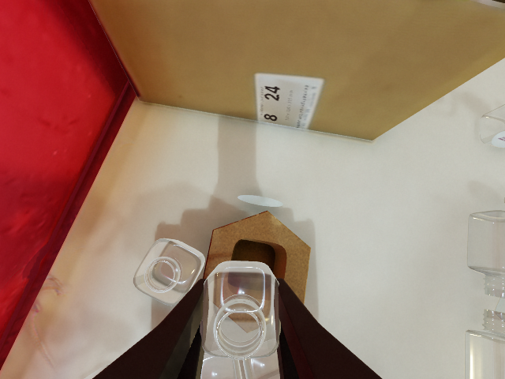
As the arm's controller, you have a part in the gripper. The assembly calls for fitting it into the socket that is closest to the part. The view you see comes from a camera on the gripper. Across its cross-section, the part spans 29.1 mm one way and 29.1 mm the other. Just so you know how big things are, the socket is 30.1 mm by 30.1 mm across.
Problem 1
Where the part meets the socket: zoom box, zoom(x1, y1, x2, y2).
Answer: zoom(110, 179, 310, 379)
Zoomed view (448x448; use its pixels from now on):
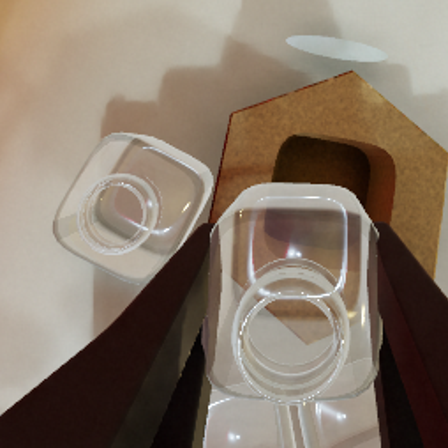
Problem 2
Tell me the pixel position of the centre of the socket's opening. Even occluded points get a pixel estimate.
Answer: (331, 201)
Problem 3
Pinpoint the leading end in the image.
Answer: (297, 247)
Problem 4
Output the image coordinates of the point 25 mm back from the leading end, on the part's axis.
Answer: (295, 276)
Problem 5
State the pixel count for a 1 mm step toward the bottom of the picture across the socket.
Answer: 4.3
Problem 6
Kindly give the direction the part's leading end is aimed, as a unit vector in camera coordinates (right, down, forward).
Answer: [-0.02, 0.16, 0.99]
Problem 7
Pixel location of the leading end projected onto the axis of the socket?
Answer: (334, 202)
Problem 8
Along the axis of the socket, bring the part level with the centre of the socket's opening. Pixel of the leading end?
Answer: (295, 244)
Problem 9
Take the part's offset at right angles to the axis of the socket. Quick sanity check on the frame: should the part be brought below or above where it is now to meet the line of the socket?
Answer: Above
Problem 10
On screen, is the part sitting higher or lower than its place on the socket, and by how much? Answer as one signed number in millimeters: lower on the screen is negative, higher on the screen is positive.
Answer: -9.7 mm
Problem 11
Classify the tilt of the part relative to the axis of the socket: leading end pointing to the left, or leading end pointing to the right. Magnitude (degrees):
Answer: Right, 6°
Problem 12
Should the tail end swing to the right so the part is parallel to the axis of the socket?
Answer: Yes
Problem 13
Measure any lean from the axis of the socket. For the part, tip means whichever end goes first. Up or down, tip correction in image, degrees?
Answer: Down 3°
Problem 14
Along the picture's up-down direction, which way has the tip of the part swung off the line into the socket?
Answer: Upward
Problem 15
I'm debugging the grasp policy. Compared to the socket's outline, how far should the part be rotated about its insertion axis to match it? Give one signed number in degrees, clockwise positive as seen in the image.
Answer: 9°
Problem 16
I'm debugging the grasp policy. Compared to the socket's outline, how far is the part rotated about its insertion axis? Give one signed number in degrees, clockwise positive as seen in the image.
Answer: -9°
